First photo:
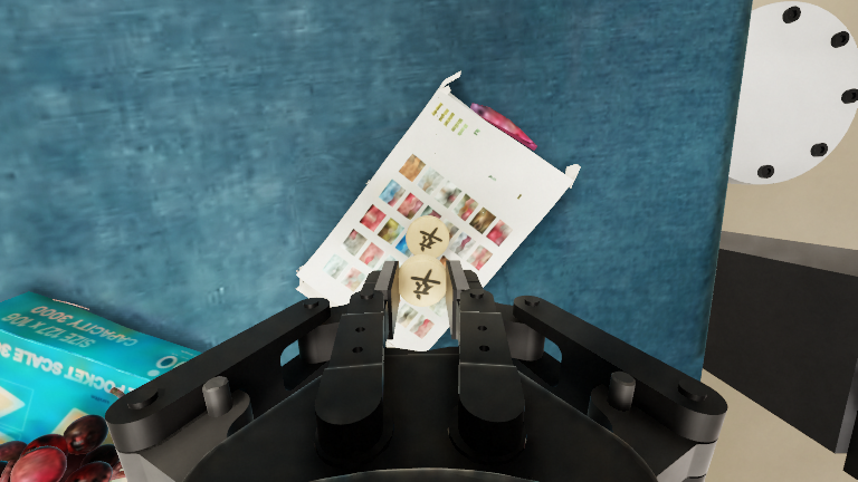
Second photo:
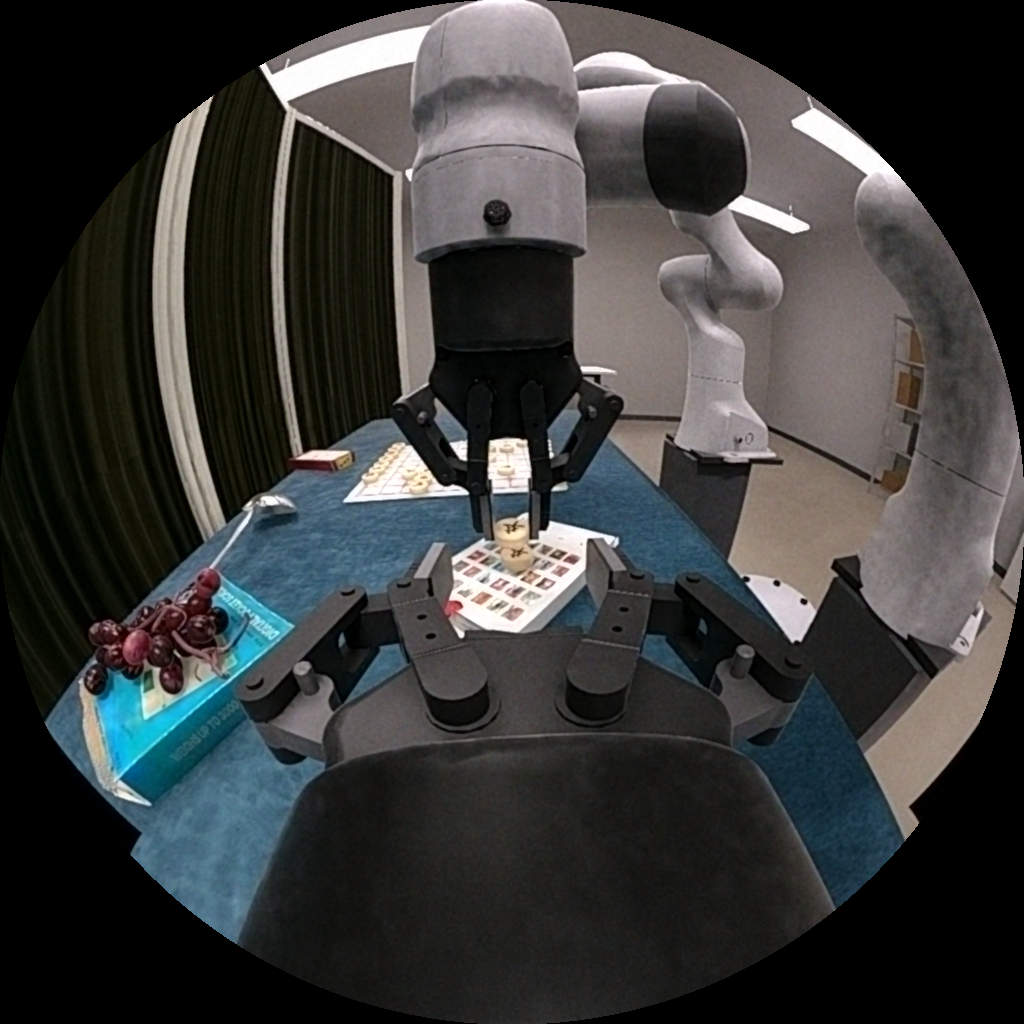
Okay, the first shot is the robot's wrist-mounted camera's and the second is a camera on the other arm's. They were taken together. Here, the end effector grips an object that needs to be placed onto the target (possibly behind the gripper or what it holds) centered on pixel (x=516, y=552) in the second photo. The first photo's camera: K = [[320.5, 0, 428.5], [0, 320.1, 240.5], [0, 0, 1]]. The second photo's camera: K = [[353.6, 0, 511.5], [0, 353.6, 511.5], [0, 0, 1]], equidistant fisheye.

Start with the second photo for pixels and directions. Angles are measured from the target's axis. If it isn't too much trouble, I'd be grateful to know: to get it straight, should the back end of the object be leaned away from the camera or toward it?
Away
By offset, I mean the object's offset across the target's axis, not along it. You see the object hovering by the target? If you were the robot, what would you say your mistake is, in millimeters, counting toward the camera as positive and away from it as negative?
+16.7 mm
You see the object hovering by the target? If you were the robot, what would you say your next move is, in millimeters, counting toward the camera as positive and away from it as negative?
-16.7 mm
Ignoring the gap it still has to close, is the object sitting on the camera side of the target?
Yes
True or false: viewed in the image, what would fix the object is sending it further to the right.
True
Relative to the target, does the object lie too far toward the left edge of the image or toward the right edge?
It lies too far toward the left edge.
